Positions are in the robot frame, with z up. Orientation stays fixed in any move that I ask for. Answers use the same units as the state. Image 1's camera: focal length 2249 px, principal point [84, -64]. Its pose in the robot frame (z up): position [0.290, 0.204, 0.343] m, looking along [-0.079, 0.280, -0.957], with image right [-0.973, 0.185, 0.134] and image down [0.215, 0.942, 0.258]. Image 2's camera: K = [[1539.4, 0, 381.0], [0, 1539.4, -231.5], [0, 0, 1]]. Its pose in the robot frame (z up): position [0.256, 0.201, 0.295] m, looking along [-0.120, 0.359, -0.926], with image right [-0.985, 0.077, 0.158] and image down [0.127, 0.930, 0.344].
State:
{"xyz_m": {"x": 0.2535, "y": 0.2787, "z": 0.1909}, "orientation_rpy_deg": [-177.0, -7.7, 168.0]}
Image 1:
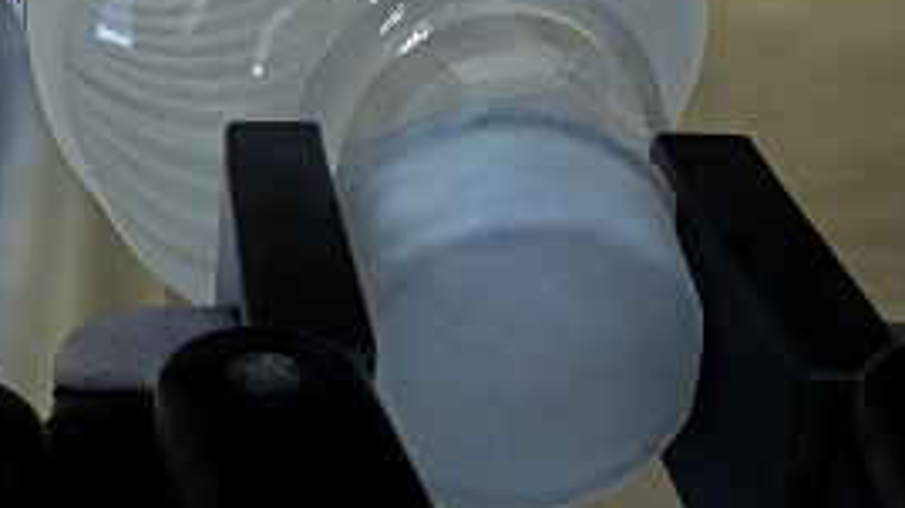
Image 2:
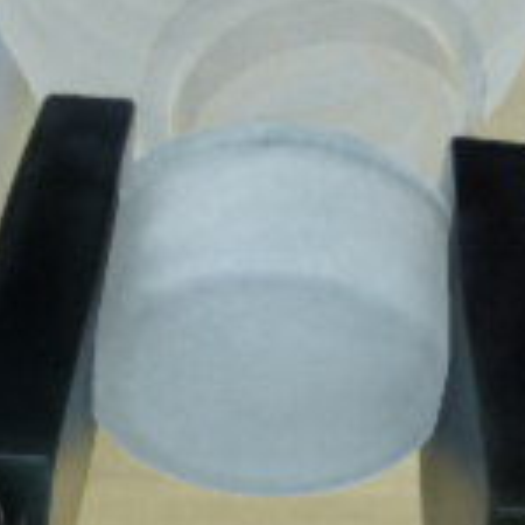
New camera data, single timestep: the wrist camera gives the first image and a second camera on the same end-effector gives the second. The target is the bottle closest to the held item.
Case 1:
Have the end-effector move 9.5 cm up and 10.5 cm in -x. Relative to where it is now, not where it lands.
{"x": -0.1050, "y": 0.0000, "z": 0.0950}
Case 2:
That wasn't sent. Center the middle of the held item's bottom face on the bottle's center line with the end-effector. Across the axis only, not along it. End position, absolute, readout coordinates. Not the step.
{"x": 0.2482, "y": 0.2773, "z": 0.1909}
